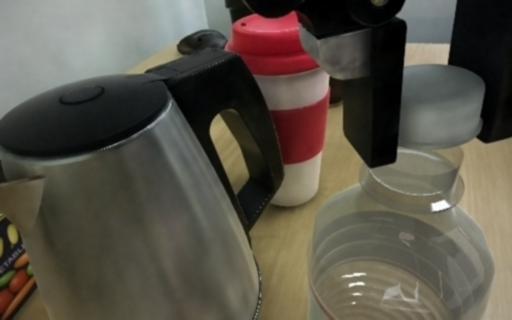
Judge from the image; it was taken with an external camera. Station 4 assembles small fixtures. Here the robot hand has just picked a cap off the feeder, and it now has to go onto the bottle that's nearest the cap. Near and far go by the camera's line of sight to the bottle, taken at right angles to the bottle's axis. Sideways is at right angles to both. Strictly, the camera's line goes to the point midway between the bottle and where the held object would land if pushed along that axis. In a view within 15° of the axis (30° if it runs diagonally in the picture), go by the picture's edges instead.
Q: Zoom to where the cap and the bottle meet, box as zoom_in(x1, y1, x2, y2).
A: zoom_in(302, 40, 512, 250)
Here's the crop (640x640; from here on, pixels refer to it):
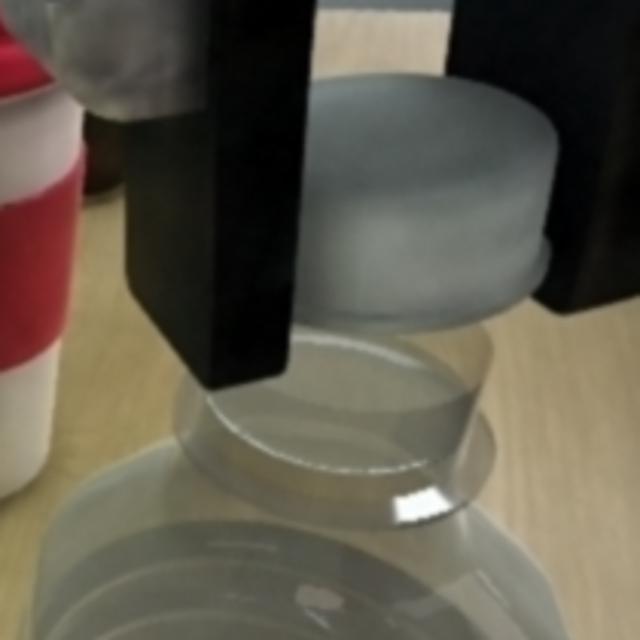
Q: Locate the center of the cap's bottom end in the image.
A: [363, 248]
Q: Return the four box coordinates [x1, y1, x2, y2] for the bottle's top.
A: [202, 320, 475, 475]
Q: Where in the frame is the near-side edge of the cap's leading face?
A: [344, 335]
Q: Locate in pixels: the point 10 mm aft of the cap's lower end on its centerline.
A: [374, 150]
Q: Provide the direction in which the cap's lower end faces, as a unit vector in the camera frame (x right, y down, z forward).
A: [0.17, 0.81, 0.56]
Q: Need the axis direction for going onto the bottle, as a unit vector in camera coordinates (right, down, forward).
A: [0.10, 0.81, 0.58]
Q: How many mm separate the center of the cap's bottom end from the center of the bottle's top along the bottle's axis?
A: 15.1 mm
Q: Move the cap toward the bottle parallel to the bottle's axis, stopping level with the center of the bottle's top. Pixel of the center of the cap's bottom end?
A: [335, 377]
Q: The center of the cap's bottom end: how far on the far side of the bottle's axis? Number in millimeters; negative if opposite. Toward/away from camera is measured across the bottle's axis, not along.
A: 2.2
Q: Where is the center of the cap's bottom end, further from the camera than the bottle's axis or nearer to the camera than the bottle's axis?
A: Further
